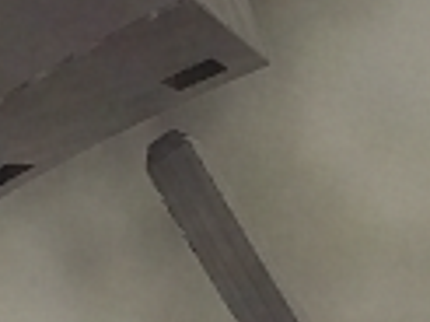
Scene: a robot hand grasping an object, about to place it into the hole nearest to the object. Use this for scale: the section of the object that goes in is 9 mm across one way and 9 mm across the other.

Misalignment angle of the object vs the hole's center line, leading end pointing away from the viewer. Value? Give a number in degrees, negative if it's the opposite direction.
0

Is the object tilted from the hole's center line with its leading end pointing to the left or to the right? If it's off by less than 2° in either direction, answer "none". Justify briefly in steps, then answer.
Leading end at (163, 138)
30 mm back along its center line: (253, 285)
If it were straight, that would be at (222, 301)
The difference has a component of 34.3 px to the right
At about 5.89 px/mm, that's 34.3 / 5.89 = 5.8 mm
Its tail end leans asin(5.8 / 30) = 11° that way, so its leading end points to the left
Answer: left
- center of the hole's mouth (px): (194, 75)
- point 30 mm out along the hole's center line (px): (252, 238)

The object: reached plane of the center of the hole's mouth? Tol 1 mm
no
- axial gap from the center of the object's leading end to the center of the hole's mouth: 8.0 mm
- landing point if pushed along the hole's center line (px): (150, 96)
